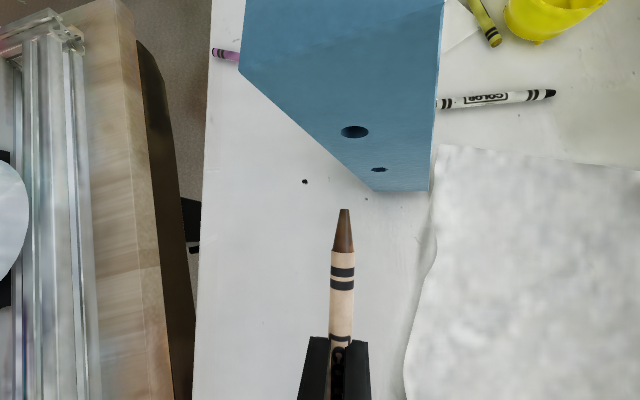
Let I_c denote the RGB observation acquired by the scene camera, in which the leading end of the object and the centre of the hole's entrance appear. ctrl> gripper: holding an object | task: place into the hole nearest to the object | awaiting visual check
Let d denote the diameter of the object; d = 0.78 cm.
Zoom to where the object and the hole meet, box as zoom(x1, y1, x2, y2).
zoom(240, 90, 470, 320)
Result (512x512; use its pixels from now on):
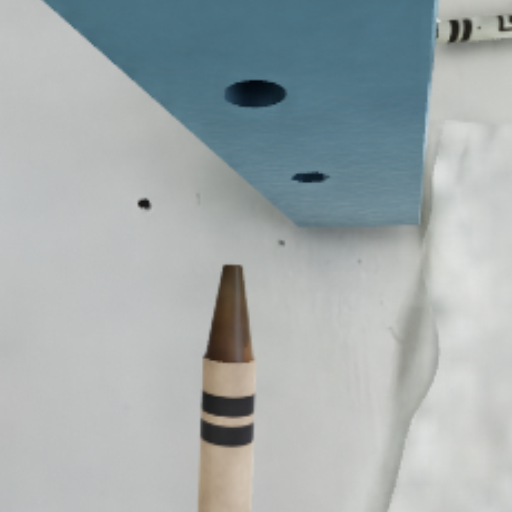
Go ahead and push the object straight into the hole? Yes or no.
No. Swing the object's tail end 7° to the near side, pivoting on its leading end. Move the object 2.2 mm right. Then slide it straight in.
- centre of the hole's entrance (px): (254, 94)
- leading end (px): (232, 264)
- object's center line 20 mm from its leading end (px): (227, 400)
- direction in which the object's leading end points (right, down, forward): [0.04, -1.00, 0.01]
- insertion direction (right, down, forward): [0.06, -0.99, 0.14]
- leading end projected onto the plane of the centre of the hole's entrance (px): (239, 96)
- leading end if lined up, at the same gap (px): (248, 264)
